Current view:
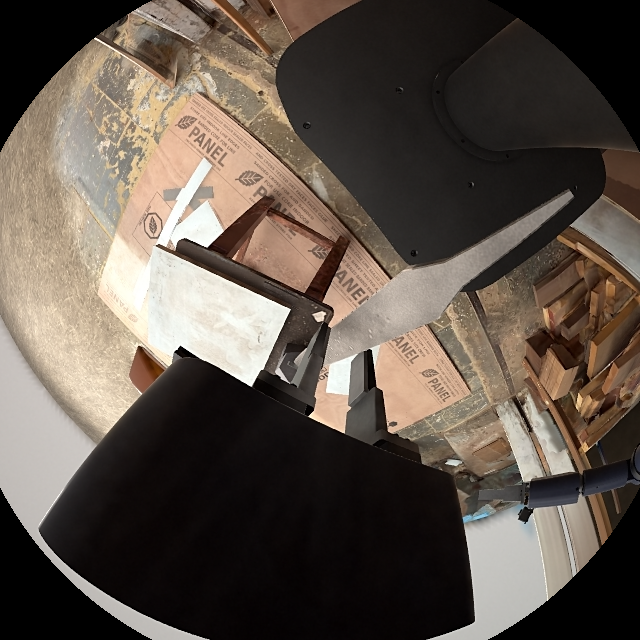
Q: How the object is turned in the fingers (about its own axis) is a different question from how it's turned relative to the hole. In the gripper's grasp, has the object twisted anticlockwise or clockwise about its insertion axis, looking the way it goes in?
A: Clockwise
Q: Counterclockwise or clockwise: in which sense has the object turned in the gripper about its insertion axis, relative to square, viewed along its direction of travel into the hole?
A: Clockwise
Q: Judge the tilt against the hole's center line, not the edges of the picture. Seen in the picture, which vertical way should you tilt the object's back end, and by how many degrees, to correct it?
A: Up, 2°
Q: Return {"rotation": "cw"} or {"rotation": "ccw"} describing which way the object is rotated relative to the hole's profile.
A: {"rotation": "cw"}
